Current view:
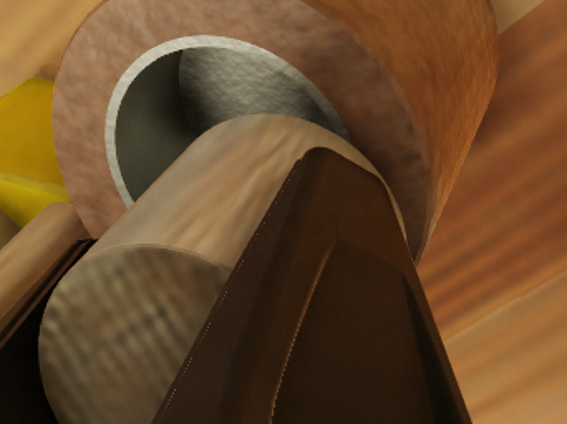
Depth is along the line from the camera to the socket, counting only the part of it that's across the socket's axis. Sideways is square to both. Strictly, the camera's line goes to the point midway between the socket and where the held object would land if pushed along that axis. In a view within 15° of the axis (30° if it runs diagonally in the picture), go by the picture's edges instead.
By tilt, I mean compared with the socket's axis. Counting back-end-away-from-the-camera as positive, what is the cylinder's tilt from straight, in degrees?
-4 degrees

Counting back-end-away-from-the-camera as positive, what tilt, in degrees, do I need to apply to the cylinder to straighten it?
4 degrees

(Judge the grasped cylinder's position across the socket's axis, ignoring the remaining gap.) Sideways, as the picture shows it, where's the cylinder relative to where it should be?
Too far right

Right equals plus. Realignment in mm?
-9.6 mm
